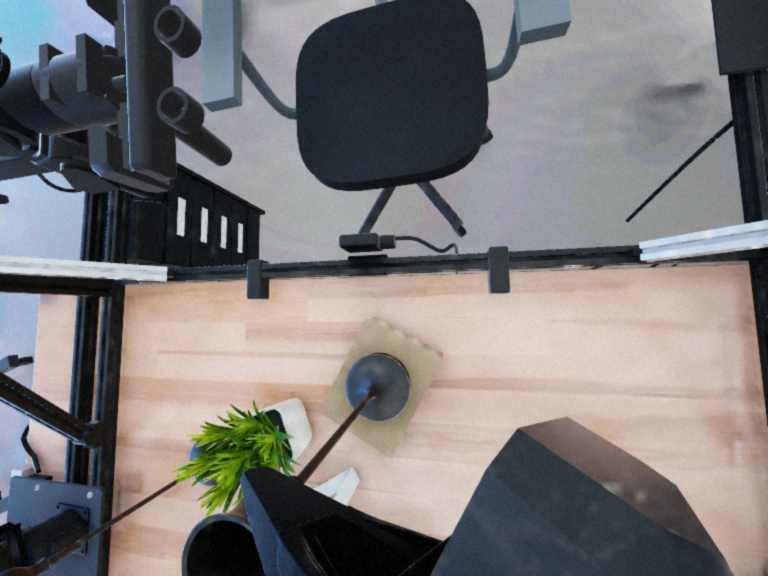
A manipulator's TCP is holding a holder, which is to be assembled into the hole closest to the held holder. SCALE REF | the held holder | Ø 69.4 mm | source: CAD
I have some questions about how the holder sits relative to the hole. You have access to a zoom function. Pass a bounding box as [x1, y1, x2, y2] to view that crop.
[250, 300, 440, 490]
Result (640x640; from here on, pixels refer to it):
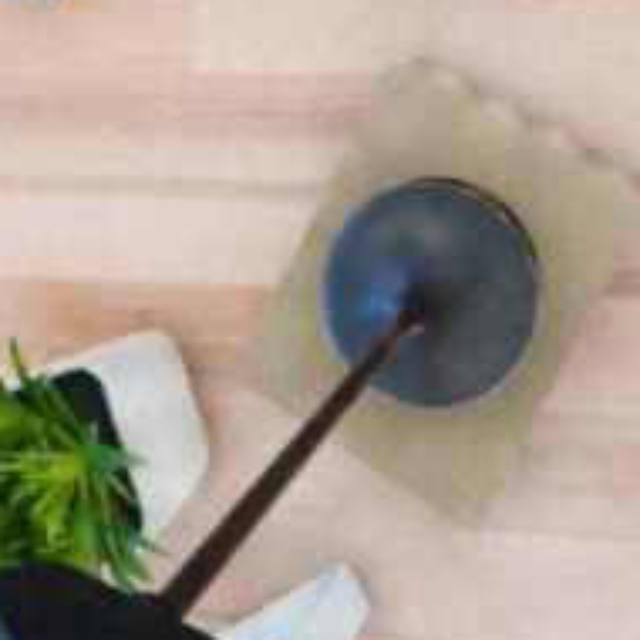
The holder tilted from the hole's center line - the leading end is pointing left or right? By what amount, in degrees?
1.2° left
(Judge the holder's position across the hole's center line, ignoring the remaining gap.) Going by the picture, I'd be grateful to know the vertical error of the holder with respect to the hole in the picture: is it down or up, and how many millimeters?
Up, 3.4 mm
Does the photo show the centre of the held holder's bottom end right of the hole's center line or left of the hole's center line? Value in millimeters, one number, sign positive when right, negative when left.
3.5
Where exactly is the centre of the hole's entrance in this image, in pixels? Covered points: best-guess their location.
(439, 279)
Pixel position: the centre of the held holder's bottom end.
(429, 292)
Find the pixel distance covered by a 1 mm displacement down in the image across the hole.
2.9
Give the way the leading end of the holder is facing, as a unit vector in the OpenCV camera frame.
[0.18, 0.07, 0.98]
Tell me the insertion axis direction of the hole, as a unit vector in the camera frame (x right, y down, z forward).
[0.20, 0.08, 0.98]
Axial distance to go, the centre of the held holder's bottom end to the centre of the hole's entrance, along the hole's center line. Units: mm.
Unclear from this far: about 7 to 44 mm. A closer look would settle it.
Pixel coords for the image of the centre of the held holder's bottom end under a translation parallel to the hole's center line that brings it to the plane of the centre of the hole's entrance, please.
(449, 270)
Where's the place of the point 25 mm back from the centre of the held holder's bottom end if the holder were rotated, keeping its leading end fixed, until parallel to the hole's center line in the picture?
(410, 313)
